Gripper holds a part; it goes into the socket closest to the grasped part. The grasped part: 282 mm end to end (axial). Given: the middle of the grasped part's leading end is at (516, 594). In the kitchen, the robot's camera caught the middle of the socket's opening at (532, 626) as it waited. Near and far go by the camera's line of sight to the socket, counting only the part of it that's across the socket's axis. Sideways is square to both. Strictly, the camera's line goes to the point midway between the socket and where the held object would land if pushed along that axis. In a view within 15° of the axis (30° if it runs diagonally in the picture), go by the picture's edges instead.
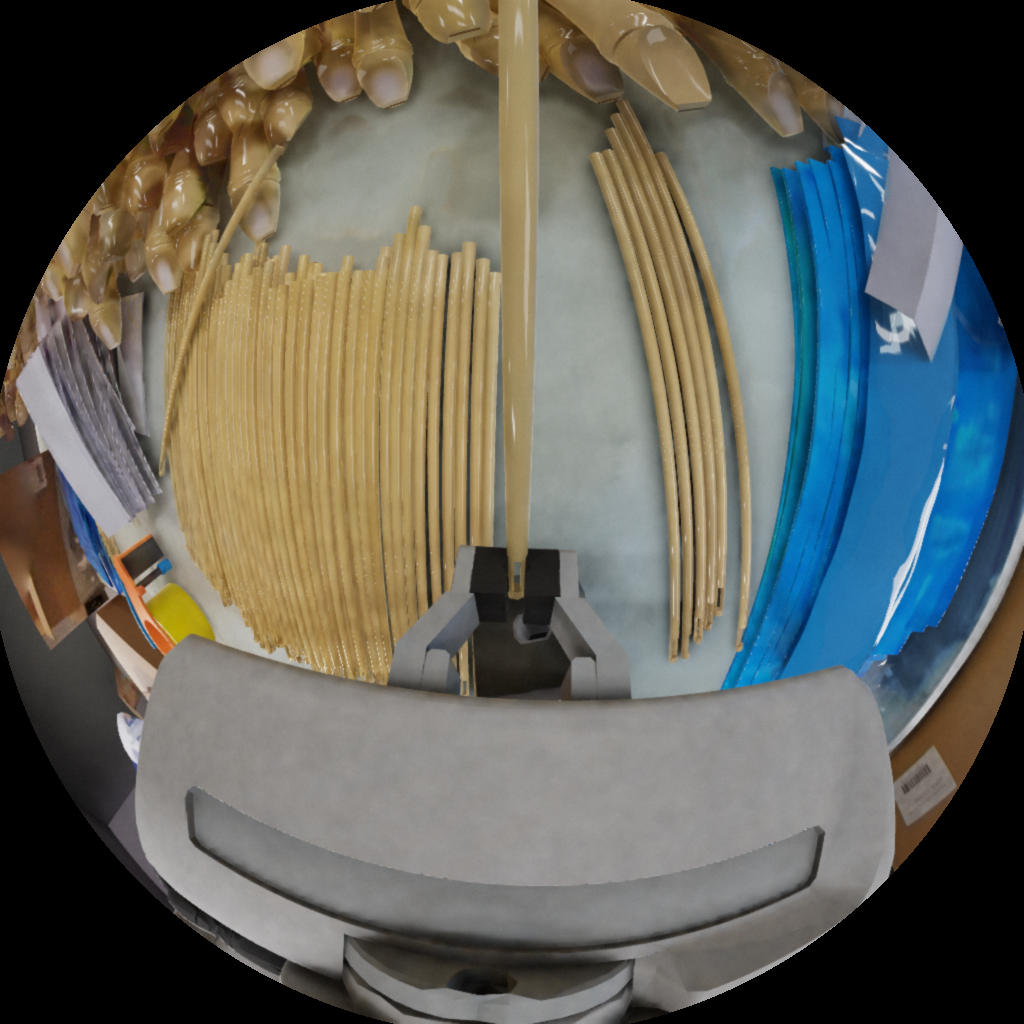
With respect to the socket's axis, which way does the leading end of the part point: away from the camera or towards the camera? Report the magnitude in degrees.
1° towards
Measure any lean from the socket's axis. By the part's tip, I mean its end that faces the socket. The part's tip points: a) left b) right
a
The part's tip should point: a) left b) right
b
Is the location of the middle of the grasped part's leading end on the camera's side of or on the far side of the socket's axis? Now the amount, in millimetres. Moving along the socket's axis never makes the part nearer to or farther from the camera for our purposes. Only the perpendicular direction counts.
6 mm to the far side
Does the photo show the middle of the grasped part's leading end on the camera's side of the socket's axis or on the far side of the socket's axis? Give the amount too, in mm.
6 mm to the far side
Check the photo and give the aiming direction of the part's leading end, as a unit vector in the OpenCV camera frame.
[0.00, 0.71, 0.71]
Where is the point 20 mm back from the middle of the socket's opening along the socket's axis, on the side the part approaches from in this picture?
(520, 606)
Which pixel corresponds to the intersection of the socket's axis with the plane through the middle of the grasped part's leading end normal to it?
(523, 611)
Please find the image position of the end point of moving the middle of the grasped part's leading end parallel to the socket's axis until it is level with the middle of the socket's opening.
(526, 611)
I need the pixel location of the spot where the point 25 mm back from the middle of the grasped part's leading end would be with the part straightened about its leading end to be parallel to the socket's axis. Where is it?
(496, 557)
